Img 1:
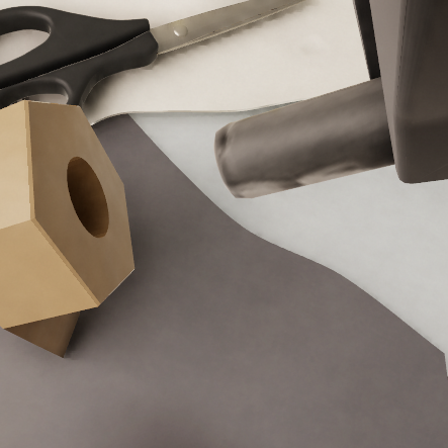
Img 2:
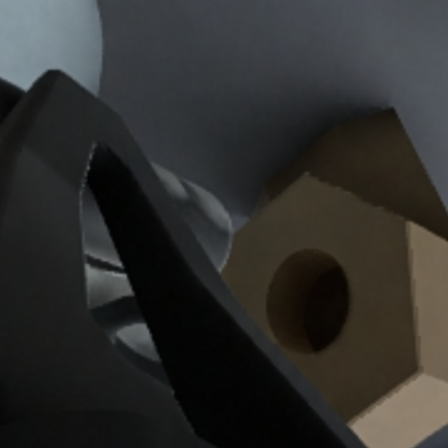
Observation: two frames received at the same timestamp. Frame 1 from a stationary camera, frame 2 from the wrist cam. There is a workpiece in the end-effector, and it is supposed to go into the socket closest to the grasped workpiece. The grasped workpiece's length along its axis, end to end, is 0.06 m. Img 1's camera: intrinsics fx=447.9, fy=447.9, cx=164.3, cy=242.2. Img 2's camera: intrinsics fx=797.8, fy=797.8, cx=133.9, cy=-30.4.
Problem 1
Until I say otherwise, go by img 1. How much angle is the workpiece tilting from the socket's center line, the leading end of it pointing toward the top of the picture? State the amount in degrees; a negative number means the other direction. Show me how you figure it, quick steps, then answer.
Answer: Leading end at (220, 165)
30 mm back along its center line: (370, 123)
If it were straight, that would be at (368, 119)
The difference has a component of 4.5 px toward the bottom of the picture
At about 5.23 px/mm, that's 4.5 / 5.23 = 0.9 mm
Its rear end leans asin(0.9 / 30) = 2° that way, so its leading end points toward the top of the picture
So: 2
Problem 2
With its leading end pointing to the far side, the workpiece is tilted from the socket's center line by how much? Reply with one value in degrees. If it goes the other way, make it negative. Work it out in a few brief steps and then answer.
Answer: If it were straight, the workpiece would be seen about 83° from end-on
It's seen about 79° from end-on
Its rear end leans 83 - 79 = 4° to the near side, so its leading end points to the far side
So: 4
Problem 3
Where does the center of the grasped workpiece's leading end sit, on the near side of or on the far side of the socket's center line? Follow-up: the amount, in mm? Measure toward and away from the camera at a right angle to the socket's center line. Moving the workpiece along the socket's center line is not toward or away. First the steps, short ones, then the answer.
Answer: Img 1: leading end at (220, 165), socket at (89, 197)
Img 2: leading end at (202, 244), socket at (306, 299)
Let g be the gap along the axis, d the offset away from img 1's camera, and s the offset downward in img 1
s ≈ 1.8 mm
In img 1 it looks 28.5 mm out along the axis: 0.91 g + 0.41 d = 28.5
In img 2 it looks 18.9 mm out along the axis: 0.57 g + 0.8 d - 0.16 s = 18.9
Solving: g = 30.2 mm, d = 2.5 mm
So: far side, 2.5 mm
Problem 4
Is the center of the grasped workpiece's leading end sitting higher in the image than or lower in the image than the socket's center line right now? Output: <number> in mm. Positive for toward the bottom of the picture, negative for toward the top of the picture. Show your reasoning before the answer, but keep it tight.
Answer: Leading end at (220, 165), socket at (89, 197)
Gap along the axis ≈ 30.3 mm
Pushed straight in, it lands at (95, 203)
Its miss has a component of 7.9 px toward the bottom of the picture
Scale that way ≈ 4.37 px/mm
Offset = 7.9 / 4.37 = 1.8 mm
So: 1.8
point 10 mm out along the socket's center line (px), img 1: (129, 185)
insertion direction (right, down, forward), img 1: [-0.93, 0.25, 0.29]
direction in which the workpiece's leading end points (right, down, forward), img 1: [-0.92, 0.21, 0.34]
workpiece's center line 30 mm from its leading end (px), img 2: (83, 192)
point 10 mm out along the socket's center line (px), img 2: (275, 287)
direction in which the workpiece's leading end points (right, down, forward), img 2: [0.64, 0.47, 0.61]
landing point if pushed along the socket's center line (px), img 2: (302, 285)
